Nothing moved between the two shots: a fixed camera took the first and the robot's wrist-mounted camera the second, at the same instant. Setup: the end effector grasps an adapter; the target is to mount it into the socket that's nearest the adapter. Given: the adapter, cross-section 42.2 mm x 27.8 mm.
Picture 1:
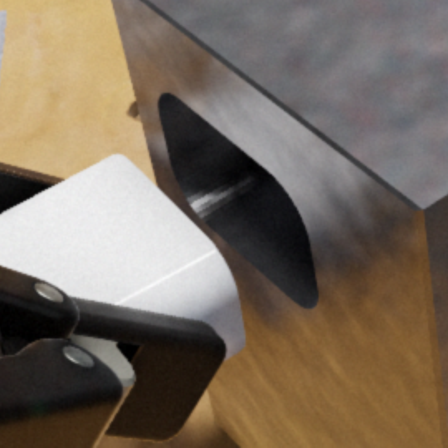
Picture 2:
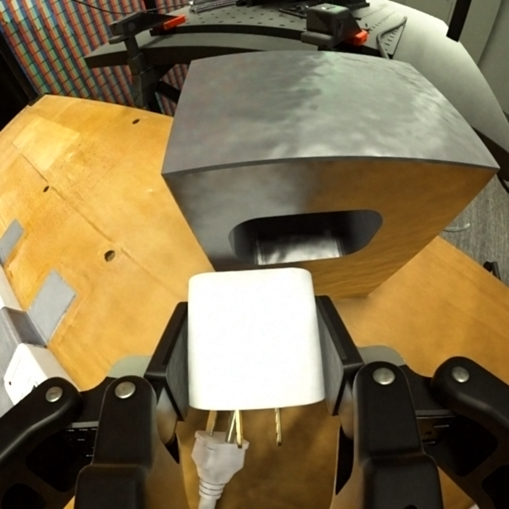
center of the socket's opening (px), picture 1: (235, 199)
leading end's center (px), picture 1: (178, 250)
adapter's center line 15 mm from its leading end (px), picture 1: (108, 289)
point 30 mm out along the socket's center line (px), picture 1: (84, 289)
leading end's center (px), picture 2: (250, 284)
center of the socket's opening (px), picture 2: (307, 241)
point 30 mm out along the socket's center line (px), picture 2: (323, 346)
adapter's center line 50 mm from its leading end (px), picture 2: (258, 425)
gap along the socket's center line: 4.1 mm
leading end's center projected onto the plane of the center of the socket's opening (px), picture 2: (249, 273)
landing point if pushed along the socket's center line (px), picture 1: (196, 239)
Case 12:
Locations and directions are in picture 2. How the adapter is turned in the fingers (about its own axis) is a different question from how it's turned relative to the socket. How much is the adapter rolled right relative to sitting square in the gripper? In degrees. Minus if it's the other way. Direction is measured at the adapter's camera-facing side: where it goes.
1
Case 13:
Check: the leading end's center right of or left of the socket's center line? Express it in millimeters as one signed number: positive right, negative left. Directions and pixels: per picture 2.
-19.7
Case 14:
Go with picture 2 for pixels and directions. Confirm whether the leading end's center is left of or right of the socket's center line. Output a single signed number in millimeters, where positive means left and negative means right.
19.7
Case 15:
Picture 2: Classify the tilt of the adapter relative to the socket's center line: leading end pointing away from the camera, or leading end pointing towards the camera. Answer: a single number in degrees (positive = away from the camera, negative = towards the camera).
1
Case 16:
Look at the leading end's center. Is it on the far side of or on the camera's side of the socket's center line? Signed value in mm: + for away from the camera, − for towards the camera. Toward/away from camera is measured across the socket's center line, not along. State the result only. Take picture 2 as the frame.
21.0
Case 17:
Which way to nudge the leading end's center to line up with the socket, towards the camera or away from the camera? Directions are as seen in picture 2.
towards
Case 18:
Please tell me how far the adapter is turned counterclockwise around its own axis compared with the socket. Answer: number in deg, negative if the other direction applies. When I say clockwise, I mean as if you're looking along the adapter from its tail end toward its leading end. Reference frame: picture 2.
-3
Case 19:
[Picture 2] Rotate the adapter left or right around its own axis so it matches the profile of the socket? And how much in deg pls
left, 3 degrees
